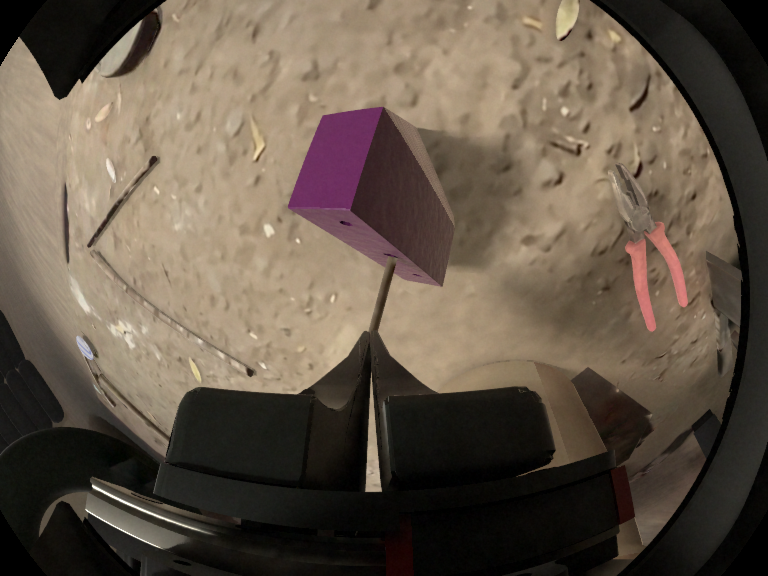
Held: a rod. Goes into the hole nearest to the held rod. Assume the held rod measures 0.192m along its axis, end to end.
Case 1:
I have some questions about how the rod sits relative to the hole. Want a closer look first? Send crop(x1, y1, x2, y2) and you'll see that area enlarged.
crop(350, 240, 450, 340)
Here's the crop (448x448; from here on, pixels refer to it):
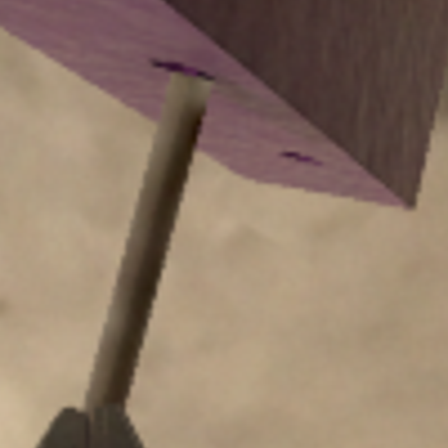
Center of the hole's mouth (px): [177, 68]
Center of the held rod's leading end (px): [193, 77]
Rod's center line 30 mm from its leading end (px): [123, 336]
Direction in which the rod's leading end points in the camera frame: [0.26, -0.96, -0.05]
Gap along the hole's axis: 1.0 mm
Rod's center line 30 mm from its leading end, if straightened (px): [128, 340]
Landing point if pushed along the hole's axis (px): [195, 68]

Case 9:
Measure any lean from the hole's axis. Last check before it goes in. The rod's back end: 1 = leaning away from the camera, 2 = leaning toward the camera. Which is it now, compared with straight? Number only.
1

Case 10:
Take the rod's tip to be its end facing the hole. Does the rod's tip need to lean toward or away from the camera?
It needs to lean away from the camera.

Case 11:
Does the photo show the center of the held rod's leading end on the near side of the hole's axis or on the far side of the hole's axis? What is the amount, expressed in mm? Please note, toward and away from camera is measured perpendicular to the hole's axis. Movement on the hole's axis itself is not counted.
Hard to tell from this view: somewhere between 6.0 mm to the near side and 5.0 mm to the far side. A closer look or another angle would help.

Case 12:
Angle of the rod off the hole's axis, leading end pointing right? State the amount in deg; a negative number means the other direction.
1.2

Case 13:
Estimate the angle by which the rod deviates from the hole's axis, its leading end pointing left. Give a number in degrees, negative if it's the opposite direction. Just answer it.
-1.2
